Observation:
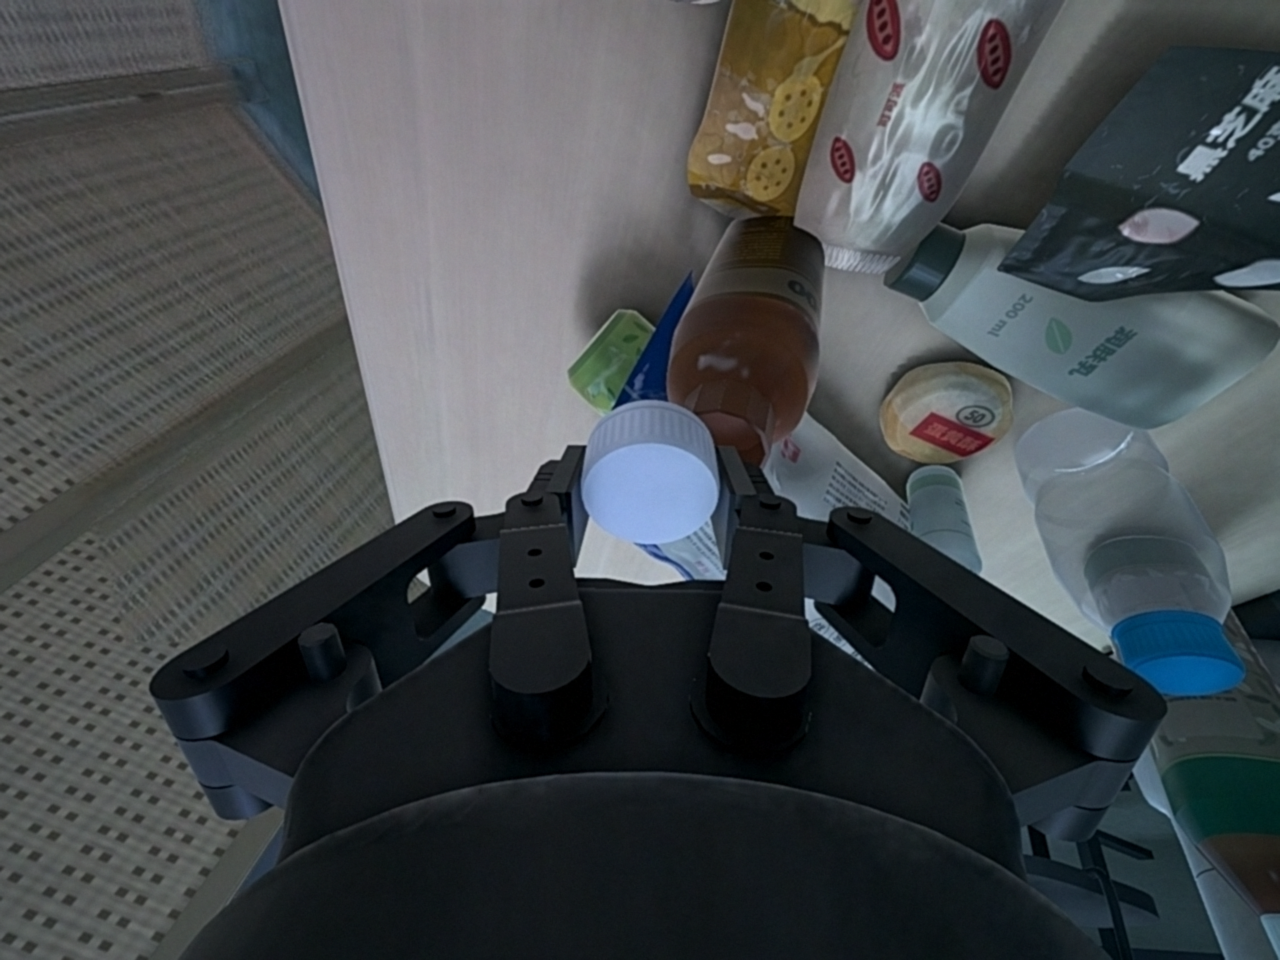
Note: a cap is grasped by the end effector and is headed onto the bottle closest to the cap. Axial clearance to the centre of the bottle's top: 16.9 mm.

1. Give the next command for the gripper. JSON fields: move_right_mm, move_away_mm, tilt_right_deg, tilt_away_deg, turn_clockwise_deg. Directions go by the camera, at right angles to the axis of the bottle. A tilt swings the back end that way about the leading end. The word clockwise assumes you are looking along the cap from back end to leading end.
{"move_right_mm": 20.4, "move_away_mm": 4.7, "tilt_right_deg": -14, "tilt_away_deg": 9, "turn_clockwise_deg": 0}

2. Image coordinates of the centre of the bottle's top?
[719, 449]

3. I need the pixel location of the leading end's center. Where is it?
[650, 452]

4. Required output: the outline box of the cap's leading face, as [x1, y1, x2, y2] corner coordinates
[587, 398, 713, 499]

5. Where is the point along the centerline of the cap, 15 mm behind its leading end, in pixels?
[650, 484]

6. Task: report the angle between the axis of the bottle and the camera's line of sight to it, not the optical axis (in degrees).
41

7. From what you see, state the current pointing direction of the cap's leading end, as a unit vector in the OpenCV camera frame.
[0.02, -0.64, 0.77]

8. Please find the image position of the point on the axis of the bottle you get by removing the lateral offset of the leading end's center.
[709, 484]

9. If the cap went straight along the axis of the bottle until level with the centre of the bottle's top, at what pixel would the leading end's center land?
[664, 419]
